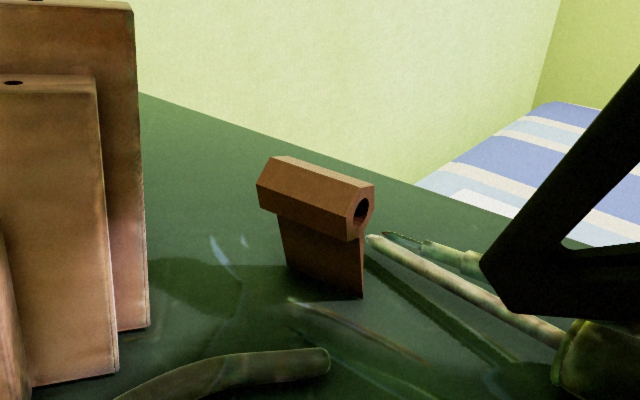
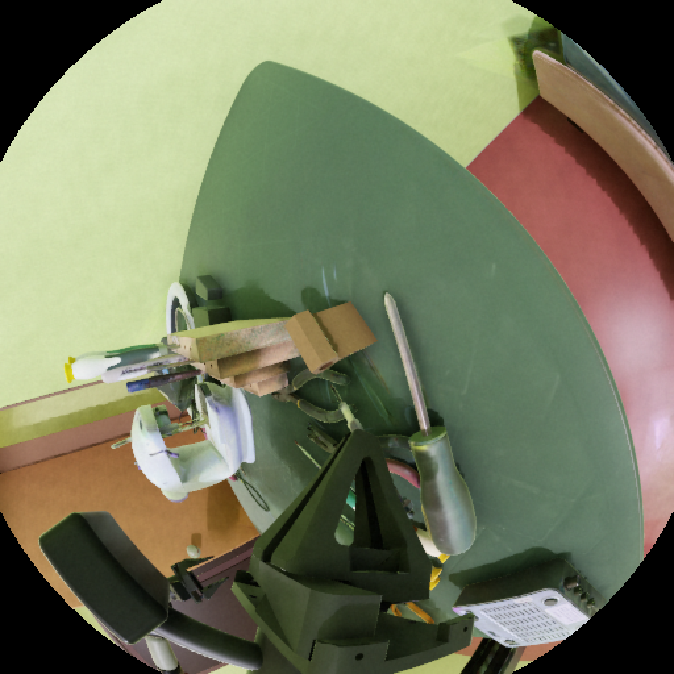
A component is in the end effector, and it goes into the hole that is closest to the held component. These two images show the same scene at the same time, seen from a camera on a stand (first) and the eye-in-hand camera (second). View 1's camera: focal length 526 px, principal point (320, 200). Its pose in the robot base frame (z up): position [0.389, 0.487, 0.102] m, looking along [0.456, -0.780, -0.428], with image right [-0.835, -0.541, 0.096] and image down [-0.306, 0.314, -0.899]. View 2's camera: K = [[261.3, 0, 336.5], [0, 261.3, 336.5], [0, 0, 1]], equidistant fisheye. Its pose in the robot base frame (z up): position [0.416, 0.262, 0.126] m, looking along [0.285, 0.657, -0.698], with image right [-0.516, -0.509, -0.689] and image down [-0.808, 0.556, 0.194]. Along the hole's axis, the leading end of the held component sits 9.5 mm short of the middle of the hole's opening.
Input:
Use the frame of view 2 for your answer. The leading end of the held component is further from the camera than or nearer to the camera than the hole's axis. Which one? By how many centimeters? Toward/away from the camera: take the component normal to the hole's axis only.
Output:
0.43 cm further

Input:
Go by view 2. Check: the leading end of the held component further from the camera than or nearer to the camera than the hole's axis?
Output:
further

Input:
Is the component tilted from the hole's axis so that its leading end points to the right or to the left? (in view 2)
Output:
right

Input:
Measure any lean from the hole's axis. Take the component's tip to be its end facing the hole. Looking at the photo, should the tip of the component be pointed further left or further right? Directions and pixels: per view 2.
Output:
It should be pointed further left.

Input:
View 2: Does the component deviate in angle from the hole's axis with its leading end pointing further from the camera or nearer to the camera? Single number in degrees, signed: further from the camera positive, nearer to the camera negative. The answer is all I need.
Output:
0
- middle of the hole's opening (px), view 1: (361, 213)
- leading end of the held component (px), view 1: (382, 232)
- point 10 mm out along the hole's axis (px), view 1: (392, 224)
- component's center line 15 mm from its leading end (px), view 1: (434, 251)
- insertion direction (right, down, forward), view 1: [-0.84, -0.31, 0.46]
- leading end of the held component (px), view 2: (331, 384)
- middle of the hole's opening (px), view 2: (326, 365)
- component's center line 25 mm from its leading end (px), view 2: (354, 424)
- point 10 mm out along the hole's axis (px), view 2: (335, 381)
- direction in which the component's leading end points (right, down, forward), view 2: [-0.49, -0.82, 0.29]
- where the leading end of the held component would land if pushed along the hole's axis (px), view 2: (322, 370)
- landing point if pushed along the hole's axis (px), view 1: (351, 221)

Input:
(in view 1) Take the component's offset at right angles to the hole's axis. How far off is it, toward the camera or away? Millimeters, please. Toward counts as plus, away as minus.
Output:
+4.3 mm

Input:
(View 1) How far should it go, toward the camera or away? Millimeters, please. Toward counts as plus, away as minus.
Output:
-4.3 mm

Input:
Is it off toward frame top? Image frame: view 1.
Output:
No

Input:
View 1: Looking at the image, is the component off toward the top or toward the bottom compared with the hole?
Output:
It's off toward the bottom of the image.
